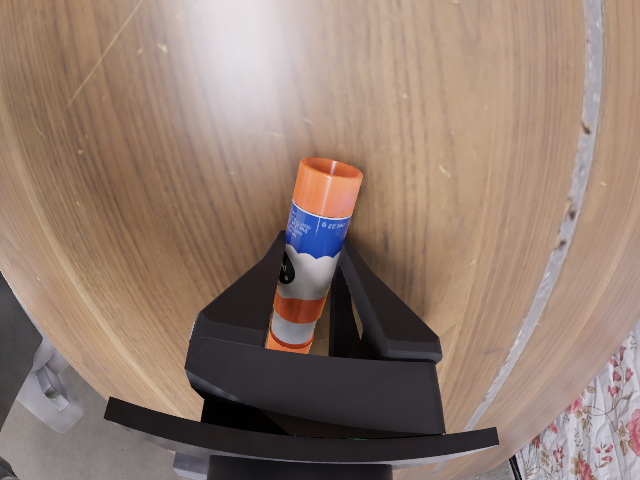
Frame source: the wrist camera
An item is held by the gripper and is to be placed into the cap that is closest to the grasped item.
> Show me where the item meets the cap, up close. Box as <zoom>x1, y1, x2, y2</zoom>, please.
<zoom>160, 170, 370, 380</zoom>
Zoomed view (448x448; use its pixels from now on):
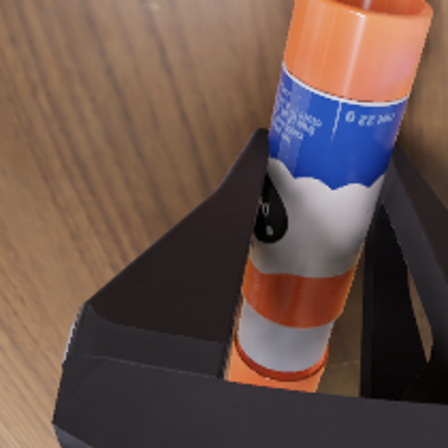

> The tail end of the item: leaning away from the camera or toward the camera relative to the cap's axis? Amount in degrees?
Away, 2 degrees

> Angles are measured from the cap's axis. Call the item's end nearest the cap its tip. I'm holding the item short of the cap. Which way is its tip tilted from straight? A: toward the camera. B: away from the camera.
A

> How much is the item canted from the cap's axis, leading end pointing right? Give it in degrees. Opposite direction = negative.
1

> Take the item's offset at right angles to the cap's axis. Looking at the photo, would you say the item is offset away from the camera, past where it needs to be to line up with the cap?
No

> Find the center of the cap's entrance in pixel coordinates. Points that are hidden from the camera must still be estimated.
(281, 343)

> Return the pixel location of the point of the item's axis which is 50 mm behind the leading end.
(319, 188)

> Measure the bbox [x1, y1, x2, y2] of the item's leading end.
[237, 306, 325, 372]

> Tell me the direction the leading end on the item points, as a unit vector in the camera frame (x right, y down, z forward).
[-0.22, 0.85, 0.48]

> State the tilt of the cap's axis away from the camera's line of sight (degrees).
41 degrees

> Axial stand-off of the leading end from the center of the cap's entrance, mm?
7 mm

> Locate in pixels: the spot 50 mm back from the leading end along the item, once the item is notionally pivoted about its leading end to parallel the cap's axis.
(320, 193)

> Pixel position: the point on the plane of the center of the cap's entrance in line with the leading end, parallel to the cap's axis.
(277, 354)
